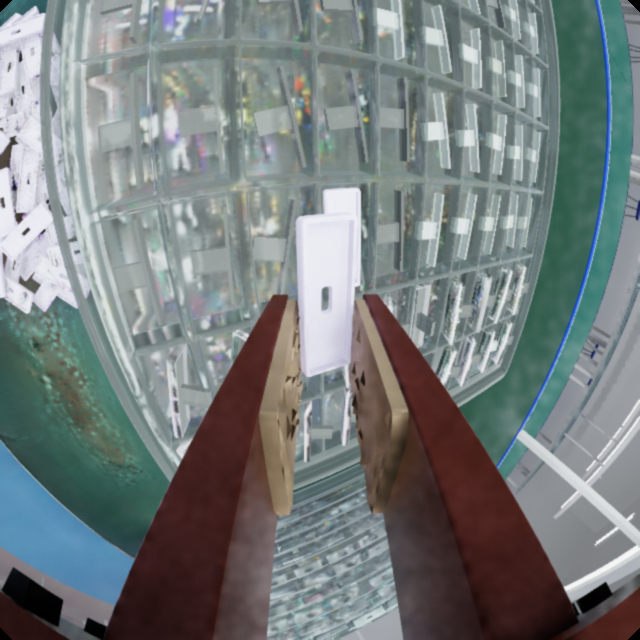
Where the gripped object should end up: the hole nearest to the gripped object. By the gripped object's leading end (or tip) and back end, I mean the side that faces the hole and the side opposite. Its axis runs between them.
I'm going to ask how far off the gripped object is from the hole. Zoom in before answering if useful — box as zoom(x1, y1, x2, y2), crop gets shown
zoom(160, 130, 460, 430)
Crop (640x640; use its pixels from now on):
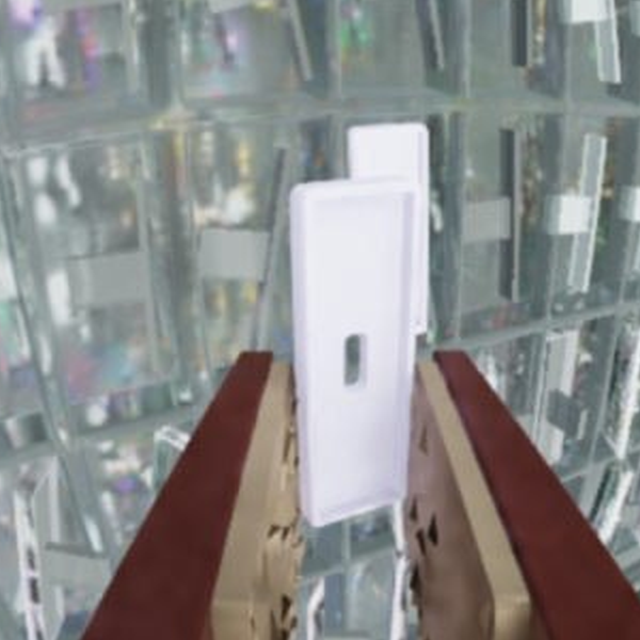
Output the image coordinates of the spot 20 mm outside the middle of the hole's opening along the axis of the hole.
(329, 304)
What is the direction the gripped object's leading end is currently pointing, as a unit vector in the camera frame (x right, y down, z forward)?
[-0.45, -0.44, 0.78]
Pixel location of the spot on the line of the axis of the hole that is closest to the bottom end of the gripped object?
(386, 346)
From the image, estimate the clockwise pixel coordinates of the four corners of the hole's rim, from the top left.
(186, 129), (331, 115), (337, 370), (214, 401)
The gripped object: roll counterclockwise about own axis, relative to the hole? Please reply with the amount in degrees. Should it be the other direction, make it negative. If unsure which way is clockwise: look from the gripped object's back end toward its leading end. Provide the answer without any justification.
-1.1
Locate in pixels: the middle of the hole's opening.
(269, 261)
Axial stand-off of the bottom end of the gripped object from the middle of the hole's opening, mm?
33.6 mm
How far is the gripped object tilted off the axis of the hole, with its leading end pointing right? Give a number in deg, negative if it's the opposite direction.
-0.1
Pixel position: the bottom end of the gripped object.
(348, 357)
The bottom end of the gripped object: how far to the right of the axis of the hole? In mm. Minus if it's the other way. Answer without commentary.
-4.4
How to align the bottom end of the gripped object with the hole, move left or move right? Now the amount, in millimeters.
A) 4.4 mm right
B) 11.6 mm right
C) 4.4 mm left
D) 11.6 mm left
A
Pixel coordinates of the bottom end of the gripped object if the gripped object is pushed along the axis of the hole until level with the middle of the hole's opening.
(240, 268)
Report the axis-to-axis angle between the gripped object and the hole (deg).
0.2
